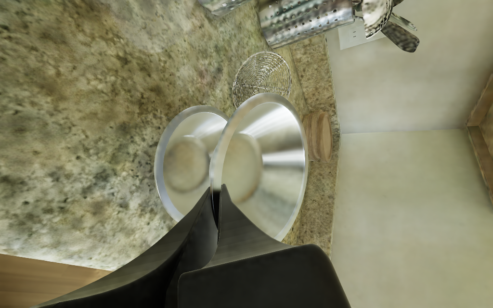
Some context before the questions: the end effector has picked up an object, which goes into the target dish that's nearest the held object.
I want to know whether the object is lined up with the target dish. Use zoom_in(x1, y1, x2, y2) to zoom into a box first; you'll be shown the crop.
zoom_in(80, 90, 270, 280)
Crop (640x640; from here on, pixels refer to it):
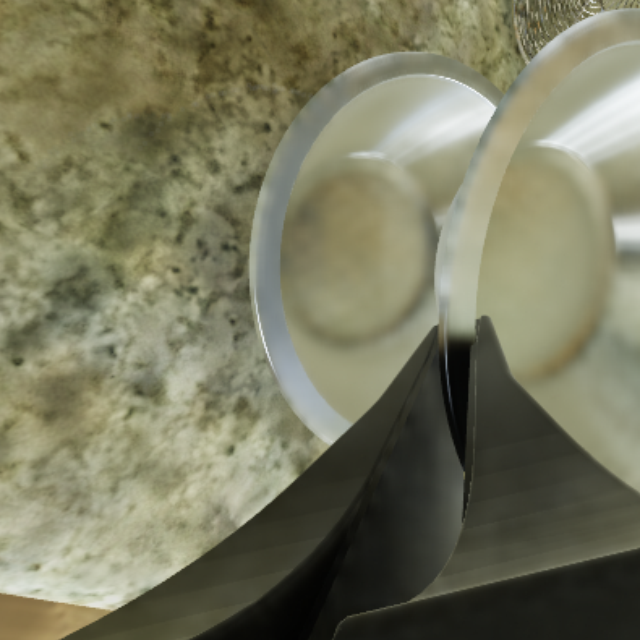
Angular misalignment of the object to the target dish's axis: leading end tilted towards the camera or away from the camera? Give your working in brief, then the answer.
If it were straight, the object would be seen about 53° from end-on
It's seen about 46° from end-on
Its back end leans 53 - 46 = 7° towards the camera, so its leading end points away from the camera
Answer: away
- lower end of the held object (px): [529, 261]
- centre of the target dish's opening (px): [447, 255]
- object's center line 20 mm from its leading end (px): [577, 269]
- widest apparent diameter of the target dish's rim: 368 px
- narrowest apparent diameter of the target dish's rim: 265 px
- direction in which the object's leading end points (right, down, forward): [-0.74, -0.07, 0.67]
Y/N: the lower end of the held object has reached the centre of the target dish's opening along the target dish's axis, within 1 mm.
no
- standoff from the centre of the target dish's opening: 36.8 mm
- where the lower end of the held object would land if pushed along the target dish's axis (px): [445, 258]
